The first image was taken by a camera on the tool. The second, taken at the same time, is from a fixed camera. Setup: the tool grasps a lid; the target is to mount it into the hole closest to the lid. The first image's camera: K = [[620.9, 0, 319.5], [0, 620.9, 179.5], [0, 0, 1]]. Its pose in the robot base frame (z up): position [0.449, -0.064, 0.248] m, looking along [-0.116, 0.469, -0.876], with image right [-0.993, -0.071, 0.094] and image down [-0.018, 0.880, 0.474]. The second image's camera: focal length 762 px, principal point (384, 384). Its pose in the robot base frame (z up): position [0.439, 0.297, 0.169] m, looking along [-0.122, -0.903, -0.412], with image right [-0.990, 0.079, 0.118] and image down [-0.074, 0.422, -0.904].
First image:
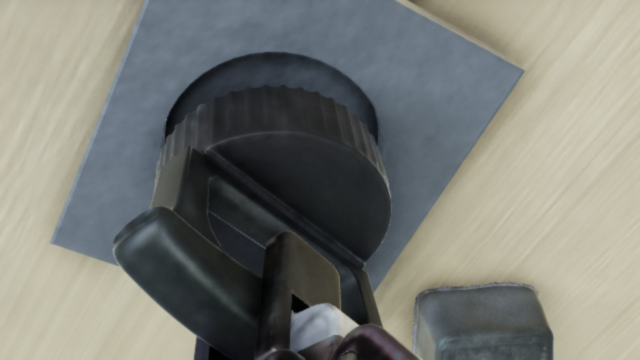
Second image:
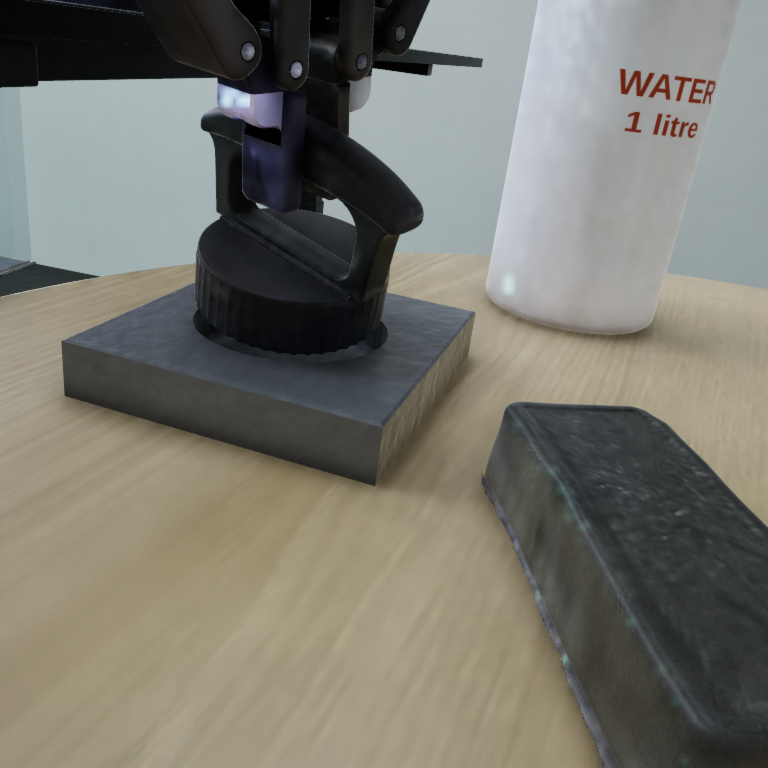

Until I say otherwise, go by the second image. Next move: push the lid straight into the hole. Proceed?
No. Swing the lid's back end 13° farther from the camera, pivoting on its leading end. Move the lid 1.4 mm right. Then push it straight in.
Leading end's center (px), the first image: (270, 177)
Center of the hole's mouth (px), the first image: (274, 161)
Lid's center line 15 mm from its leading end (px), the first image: (273, 211)
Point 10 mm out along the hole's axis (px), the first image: (275, 175)
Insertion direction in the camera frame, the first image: [-0.09, -0.47, 0.88]
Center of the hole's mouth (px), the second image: (292, 323)
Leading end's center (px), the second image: (290, 300)
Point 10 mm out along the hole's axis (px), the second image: (294, 298)
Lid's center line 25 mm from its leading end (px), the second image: (296, 240)
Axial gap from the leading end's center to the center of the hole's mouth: 9.1 mm
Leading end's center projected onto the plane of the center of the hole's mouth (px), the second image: (288, 323)
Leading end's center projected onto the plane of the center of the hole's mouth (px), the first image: (270, 164)
